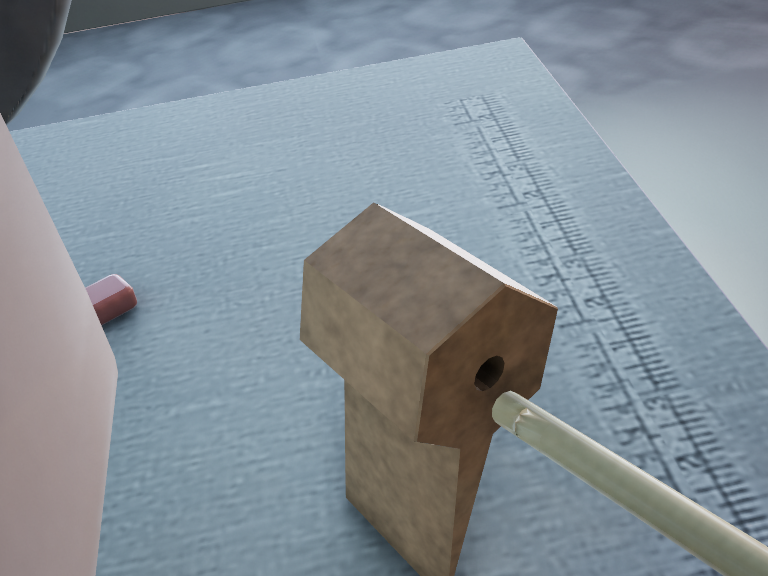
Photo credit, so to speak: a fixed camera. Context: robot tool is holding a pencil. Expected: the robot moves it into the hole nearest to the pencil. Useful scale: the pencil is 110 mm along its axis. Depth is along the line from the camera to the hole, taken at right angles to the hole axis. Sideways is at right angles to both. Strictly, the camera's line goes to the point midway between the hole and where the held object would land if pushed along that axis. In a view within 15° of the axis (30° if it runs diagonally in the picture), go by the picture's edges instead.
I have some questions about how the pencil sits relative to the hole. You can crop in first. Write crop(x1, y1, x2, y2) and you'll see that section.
crop(410, 320, 610, 520)
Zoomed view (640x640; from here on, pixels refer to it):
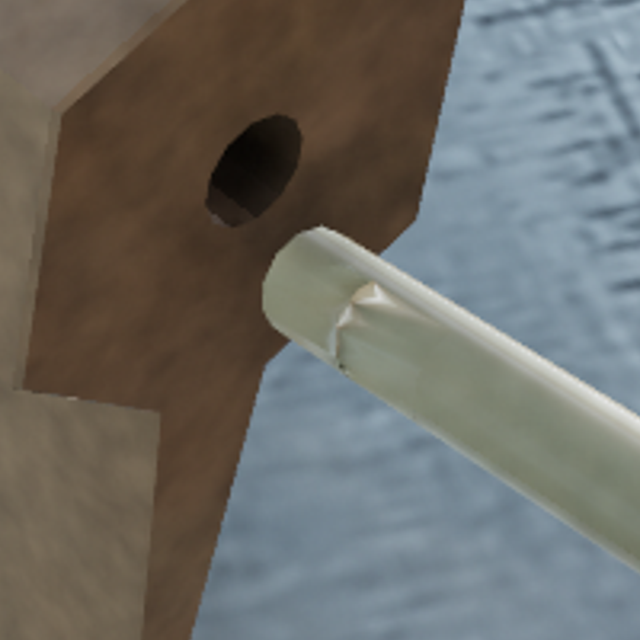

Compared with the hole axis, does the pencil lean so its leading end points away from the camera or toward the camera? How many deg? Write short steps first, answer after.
Leading end at (306,279)
20 mm back along its center line: (522,418)
If it were straight, that would be at (535,454)
The difference has a component of 26.1 px toward the camera
At about 7.38 px/mm, that's 26.1 / 7.38 = 3.5 mm
Its rear end leans asin(3.5 / 20) = 10° that way, so its leading end points away from the camera
Final answer: Away, 10 deg

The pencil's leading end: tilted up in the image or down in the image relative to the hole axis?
Down

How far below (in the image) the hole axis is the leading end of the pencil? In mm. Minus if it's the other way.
3.7

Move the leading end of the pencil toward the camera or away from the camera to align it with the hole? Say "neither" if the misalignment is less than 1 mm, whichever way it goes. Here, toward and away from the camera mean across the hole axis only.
neither

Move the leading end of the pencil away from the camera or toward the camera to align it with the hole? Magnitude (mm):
Away, 0.5 mm
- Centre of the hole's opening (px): (254,171)
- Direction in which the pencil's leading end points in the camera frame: [-0.54, -0.31, 0.79]
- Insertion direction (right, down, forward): [-0.60, -0.44, 0.67]
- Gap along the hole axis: 8.5 mm
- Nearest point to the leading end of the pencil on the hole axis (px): (343,236)
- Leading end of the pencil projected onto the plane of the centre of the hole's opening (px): (218,213)
